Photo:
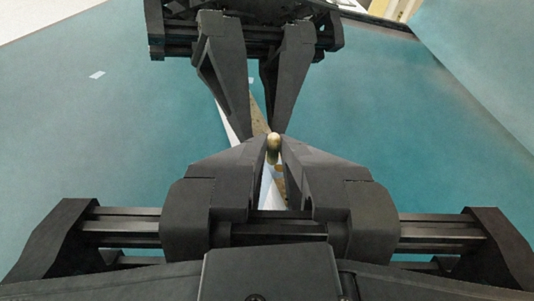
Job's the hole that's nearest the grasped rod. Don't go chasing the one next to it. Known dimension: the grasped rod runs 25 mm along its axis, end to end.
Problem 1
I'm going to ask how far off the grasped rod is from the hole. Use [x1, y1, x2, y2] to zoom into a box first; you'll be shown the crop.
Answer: [210, 110, 310, 210]
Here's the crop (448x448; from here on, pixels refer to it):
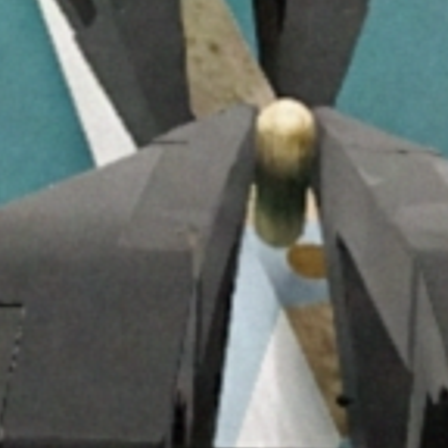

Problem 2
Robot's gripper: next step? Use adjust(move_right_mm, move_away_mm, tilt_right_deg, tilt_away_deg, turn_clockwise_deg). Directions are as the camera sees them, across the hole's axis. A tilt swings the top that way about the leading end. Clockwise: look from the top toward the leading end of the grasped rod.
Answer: adjust(5.9, 3.2, 7, 10, 0)

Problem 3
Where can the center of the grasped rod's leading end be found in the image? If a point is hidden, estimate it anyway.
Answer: (278,232)

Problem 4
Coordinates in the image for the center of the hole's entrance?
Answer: (310,260)

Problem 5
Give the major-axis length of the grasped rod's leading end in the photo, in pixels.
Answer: 53

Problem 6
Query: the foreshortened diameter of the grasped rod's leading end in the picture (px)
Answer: 41

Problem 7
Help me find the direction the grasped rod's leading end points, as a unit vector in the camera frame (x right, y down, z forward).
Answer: [-0.03, 0.65, 0.76]

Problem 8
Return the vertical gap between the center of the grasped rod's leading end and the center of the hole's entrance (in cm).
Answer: 0.7
